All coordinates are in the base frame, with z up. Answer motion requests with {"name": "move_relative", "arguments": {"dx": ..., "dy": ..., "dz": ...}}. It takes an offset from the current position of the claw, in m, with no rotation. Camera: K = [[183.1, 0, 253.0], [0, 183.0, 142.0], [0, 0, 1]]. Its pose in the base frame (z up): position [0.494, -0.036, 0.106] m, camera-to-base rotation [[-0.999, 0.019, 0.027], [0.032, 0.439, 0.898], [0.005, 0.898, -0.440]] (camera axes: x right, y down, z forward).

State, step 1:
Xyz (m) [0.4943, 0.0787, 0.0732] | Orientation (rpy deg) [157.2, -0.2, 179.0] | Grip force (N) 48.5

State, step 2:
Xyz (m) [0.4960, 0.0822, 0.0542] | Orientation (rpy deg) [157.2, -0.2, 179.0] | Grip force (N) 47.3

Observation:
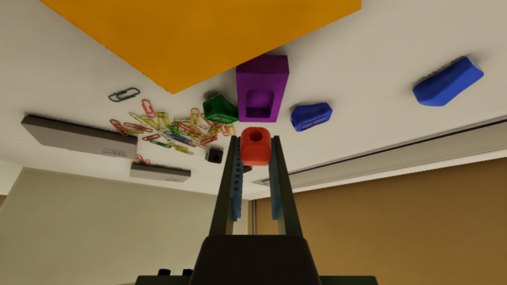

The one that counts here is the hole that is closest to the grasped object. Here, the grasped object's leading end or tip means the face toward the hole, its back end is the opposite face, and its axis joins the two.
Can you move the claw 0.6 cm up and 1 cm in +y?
{"name": "move_relative", "arguments": {"dx": 0.0000, "dy": 0.0100, "dz": 0.0060}}
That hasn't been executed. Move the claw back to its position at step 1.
{"name": "move_relative", "arguments": {"dx": -0.0017, "dy": -0.0035, "dz": 0.0190}}
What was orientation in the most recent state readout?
[157.2, -0.2, 179.0]
